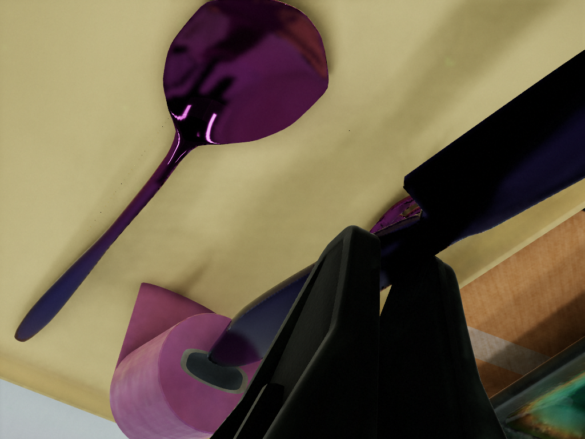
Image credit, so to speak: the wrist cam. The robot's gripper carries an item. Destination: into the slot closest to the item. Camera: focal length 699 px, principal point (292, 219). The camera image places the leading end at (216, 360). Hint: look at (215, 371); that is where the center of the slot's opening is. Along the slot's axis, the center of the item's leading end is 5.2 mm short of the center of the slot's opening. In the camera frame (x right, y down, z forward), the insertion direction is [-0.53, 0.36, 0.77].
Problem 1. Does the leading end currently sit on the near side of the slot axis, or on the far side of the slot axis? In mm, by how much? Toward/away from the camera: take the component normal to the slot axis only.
Near side, 0.9 mm
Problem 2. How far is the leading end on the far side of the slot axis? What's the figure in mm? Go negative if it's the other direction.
-0.9
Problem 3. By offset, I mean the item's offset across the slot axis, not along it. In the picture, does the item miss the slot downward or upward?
It misses upward in the picture.
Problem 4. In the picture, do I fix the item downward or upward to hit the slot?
Fix it downward in the picture.
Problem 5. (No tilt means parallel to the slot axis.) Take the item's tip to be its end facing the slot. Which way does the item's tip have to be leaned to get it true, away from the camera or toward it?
Toward
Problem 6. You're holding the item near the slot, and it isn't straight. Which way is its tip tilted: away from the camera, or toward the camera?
away
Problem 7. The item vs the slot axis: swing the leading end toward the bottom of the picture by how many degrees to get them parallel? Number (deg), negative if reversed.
-3
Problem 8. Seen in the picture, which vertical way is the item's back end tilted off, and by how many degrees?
Up, 3°
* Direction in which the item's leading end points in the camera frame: [-0.46, 0.39, 0.80]
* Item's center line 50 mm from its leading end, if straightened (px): (307, 318)
